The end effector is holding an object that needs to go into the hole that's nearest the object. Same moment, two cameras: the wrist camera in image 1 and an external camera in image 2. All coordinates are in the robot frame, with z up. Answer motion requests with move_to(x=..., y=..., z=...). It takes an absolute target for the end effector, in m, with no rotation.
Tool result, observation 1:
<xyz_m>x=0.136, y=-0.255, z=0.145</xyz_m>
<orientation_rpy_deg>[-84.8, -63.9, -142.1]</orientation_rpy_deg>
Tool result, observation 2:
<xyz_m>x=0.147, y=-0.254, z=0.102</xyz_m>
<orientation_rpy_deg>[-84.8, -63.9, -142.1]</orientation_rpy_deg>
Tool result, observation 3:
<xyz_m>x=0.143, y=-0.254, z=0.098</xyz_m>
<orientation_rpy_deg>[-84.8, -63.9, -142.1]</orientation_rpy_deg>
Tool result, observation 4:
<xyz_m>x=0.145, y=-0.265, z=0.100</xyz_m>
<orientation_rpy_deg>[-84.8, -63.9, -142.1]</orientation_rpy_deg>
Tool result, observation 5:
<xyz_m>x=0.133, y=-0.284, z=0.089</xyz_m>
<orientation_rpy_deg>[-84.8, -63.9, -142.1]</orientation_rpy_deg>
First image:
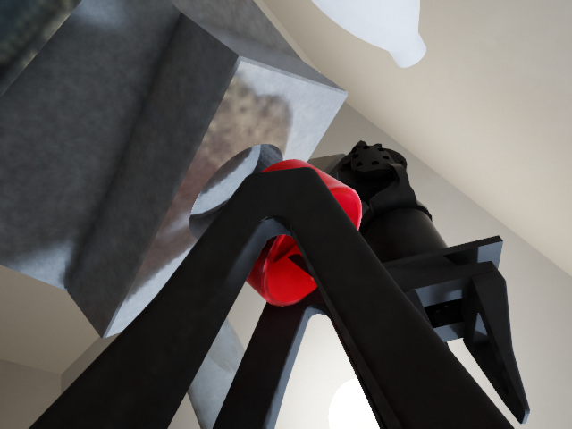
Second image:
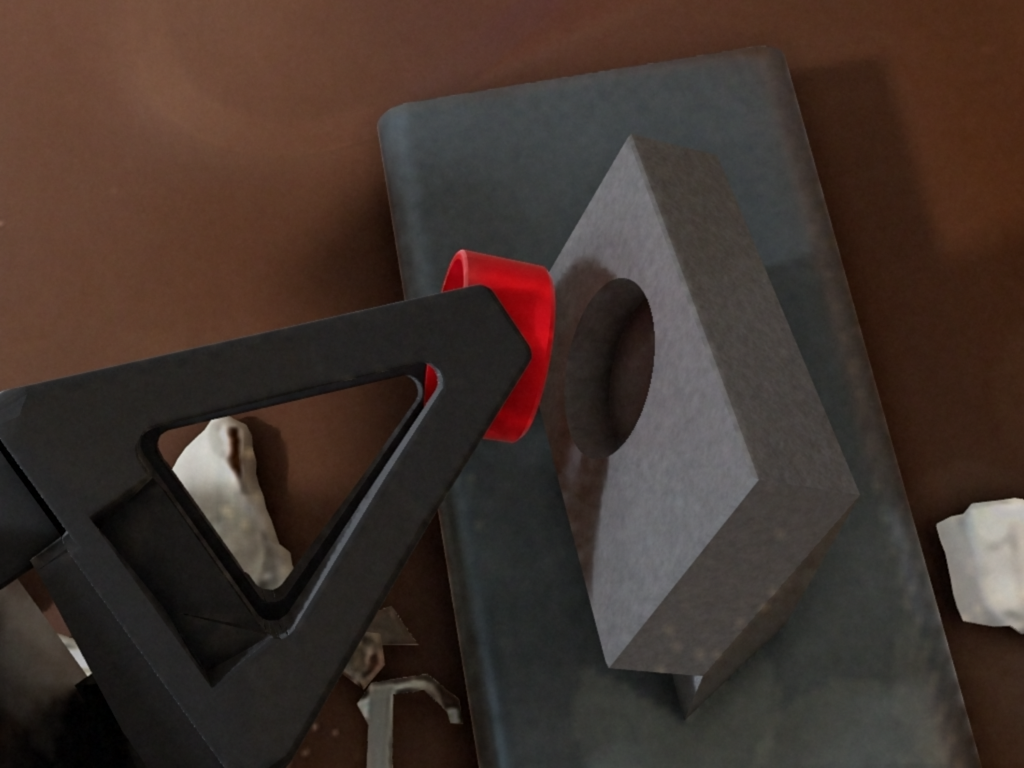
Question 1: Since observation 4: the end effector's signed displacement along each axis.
x=-0.012, y=-0.019, z=-0.011
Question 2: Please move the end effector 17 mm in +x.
move_to(x=0.150, y=-0.284, z=0.089)
